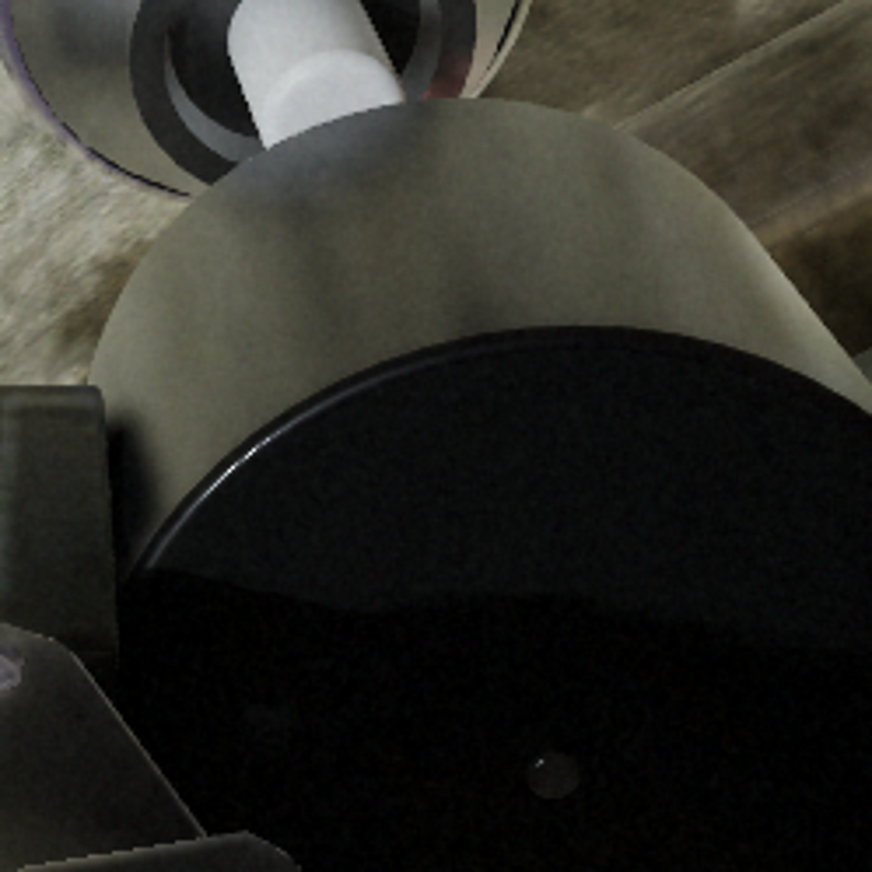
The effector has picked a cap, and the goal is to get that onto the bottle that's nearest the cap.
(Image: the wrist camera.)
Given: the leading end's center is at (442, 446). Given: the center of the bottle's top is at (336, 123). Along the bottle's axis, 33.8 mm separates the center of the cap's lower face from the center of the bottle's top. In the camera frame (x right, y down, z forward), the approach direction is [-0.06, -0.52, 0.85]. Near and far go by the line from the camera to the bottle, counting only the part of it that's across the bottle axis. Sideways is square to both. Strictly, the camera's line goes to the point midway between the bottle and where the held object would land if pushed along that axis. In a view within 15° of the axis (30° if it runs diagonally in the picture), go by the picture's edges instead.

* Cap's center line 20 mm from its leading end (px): (483, 565)
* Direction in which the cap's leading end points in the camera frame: [0.06, -0.33, 0.94]
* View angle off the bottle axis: 30.0 degrees
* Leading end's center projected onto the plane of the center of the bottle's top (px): (345, 215)
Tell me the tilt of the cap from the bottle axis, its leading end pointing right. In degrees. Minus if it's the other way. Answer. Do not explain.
1.3
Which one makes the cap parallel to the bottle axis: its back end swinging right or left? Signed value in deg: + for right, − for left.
1.3
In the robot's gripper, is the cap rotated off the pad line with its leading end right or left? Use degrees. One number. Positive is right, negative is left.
0.8
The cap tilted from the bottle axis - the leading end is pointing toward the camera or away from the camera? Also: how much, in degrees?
13.9 degrees away
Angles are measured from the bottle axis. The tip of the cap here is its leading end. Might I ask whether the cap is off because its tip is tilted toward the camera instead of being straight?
No
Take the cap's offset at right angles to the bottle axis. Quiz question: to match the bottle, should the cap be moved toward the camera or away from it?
Toward it
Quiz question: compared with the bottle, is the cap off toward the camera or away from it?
Away from it
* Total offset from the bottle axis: 8.7 mm
